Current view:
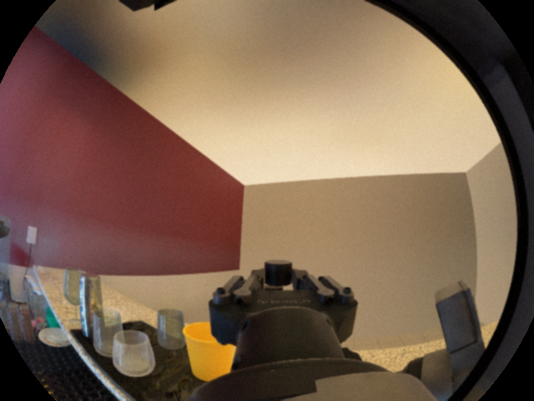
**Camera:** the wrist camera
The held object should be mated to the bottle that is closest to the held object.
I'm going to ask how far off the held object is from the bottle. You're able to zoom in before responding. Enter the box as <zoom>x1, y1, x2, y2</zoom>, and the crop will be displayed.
<zoom>230, 230, 330, 330</zoom>
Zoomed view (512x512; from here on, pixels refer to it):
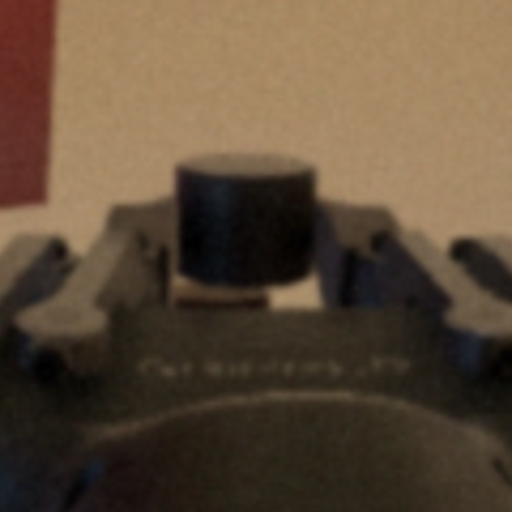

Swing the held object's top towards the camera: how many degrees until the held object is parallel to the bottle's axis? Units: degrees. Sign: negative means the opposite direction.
-8

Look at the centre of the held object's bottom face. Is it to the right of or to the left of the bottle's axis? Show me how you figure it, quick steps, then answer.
Leading end at [243, 269], bottle at [208, 291]
Gap along the axis ≈ 6.0 mm
Pushed straight on, it lands at [242, 295]
Its miss has a component of 34.2 px to the right
Scale that way ≈ 4.52 px/mm
Offset = 34.2 / 4.52 = 7.6 mm
So: right

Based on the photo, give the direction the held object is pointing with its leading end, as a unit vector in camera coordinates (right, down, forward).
[-0.02, 0.99, -0.13]

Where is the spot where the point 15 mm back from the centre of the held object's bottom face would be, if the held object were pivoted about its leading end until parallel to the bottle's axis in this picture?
[246, 202]
